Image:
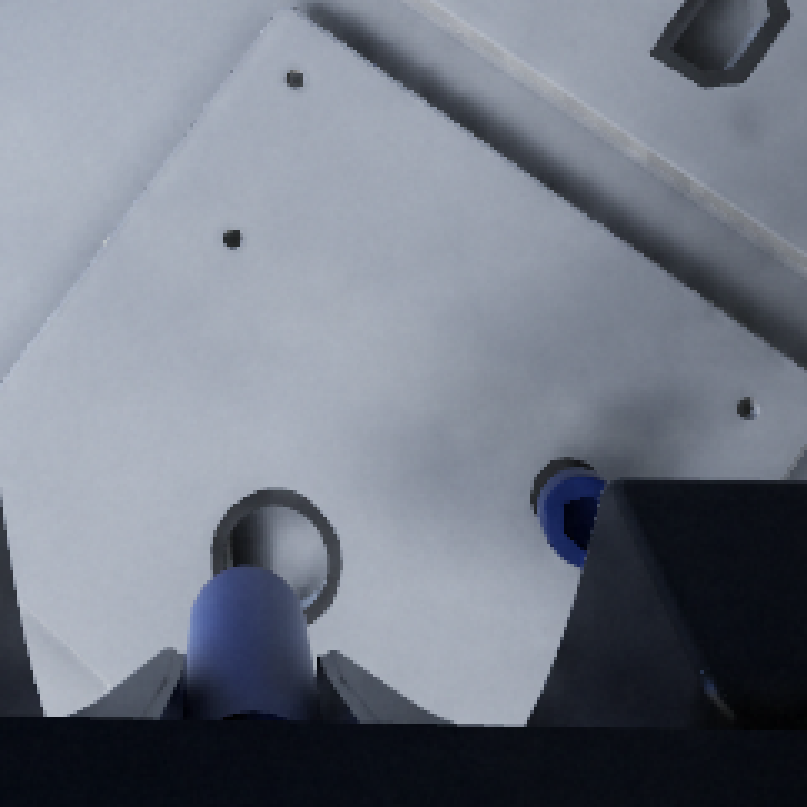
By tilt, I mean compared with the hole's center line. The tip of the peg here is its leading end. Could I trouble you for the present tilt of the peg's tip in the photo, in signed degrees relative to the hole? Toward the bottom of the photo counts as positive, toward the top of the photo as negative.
-4°

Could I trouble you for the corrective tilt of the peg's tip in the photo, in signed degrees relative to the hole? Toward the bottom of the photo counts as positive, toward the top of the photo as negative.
+4°

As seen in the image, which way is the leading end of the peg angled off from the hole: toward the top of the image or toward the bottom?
top

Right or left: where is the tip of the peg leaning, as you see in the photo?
left

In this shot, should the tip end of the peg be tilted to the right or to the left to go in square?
It should be tilted to the right.

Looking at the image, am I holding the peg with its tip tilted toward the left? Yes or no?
Yes
